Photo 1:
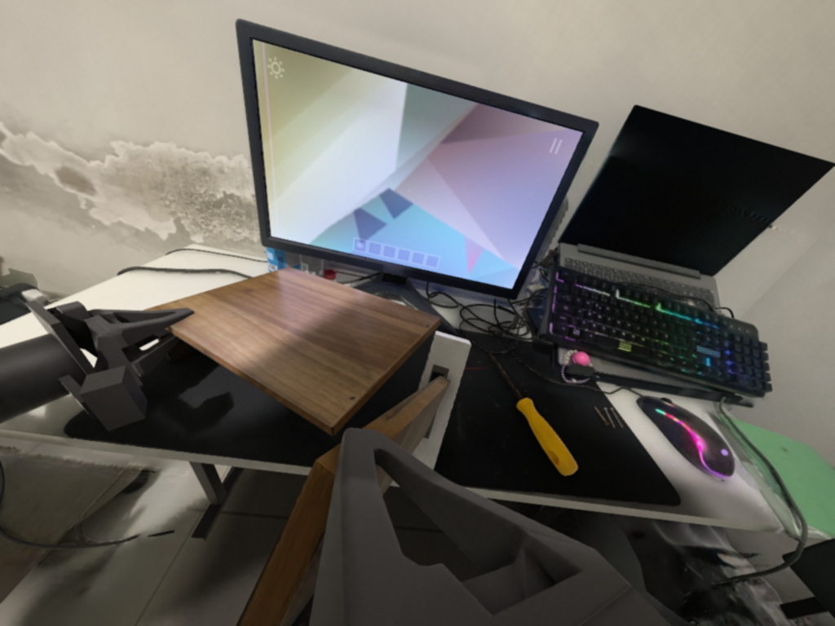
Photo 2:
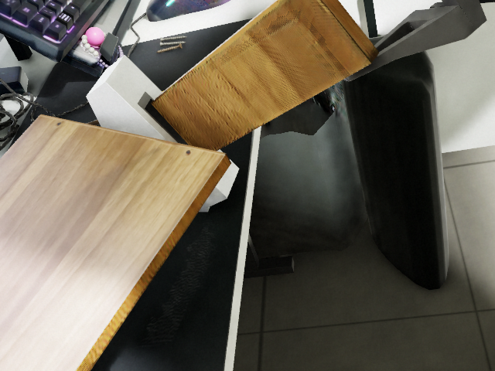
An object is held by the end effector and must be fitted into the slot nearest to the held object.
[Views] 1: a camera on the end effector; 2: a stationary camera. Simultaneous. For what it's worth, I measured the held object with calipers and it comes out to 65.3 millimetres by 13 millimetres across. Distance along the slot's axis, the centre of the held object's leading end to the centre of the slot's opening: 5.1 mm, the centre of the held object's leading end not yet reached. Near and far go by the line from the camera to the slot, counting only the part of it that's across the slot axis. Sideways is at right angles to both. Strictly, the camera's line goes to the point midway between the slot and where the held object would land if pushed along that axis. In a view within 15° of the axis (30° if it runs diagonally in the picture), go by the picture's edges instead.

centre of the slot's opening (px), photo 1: (430, 402)
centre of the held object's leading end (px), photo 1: (432, 405)
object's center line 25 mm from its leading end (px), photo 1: (426, 411)
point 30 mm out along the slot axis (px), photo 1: (429, 414)
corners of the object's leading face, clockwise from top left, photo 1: (440, 375), (451, 381), (424, 436), (413, 429)
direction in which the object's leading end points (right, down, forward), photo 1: [0.27, 0.10, 0.96]
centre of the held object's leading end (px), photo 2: (180, 127)
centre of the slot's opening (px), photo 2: (175, 130)
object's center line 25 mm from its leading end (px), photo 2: (195, 117)
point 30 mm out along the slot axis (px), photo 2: (198, 116)
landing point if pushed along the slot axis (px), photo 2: (177, 129)
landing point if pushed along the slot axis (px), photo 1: (432, 403)

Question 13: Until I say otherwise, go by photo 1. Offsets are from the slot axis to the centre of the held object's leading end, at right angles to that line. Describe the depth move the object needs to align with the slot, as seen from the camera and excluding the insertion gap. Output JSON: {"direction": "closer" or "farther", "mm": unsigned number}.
{"direction": "closer", "mm": 1.4}

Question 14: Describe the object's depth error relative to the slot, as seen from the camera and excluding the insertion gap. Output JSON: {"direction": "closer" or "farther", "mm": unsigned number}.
{"direction": "farther", "mm": 1.4}

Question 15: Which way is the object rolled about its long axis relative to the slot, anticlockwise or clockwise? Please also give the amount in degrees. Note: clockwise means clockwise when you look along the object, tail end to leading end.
clockwise, 9°

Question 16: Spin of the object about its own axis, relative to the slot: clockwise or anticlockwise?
clockwise

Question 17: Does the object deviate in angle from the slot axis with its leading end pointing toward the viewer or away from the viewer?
away

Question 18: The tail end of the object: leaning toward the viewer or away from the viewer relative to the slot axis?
toward

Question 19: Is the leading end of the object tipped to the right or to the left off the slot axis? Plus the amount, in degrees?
right, 11°

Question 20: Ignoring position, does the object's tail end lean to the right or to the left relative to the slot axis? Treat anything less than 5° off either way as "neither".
left

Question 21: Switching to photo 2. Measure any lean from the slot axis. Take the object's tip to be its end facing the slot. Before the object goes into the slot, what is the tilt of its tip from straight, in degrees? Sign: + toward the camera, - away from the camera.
-14°

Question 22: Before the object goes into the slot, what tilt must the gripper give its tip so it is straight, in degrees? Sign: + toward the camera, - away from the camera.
+14°
